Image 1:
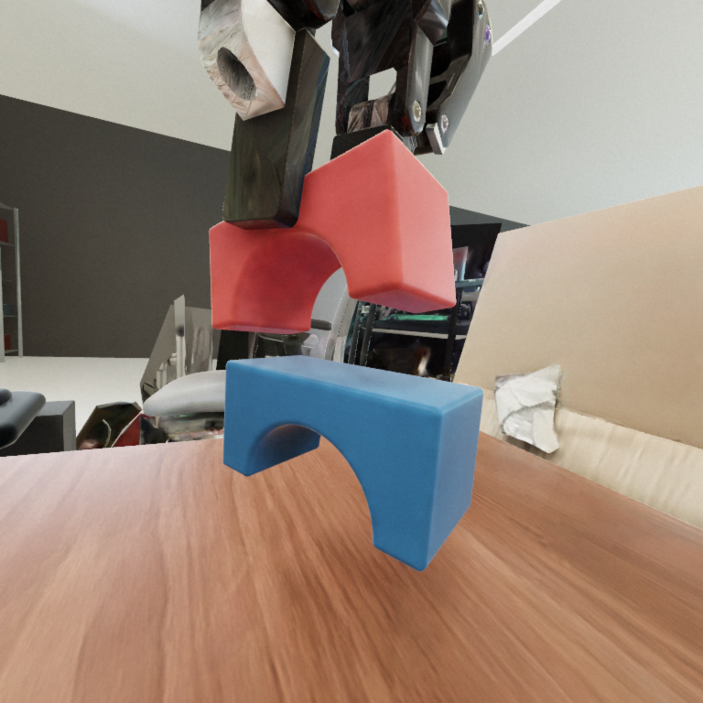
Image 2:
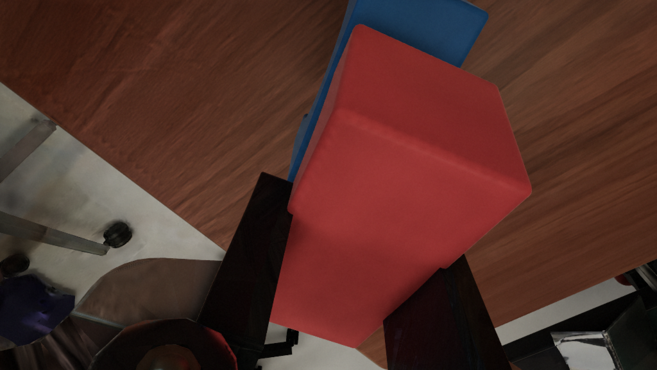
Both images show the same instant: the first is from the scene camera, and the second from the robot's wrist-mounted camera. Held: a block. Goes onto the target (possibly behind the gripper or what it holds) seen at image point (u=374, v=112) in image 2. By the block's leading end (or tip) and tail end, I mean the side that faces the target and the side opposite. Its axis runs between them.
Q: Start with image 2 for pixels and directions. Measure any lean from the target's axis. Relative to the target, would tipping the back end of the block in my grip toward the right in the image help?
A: Yes

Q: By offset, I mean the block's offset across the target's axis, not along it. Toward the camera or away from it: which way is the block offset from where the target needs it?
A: Away

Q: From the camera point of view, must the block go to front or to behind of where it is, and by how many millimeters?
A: To front, 6.7 mm

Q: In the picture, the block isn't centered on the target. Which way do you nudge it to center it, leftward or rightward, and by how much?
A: Rightward, 4.9 mm

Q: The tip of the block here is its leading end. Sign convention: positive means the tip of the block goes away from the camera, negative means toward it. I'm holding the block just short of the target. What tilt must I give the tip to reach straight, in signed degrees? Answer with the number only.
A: 8

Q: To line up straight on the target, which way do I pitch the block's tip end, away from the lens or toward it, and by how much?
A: Away from the lens, 8°
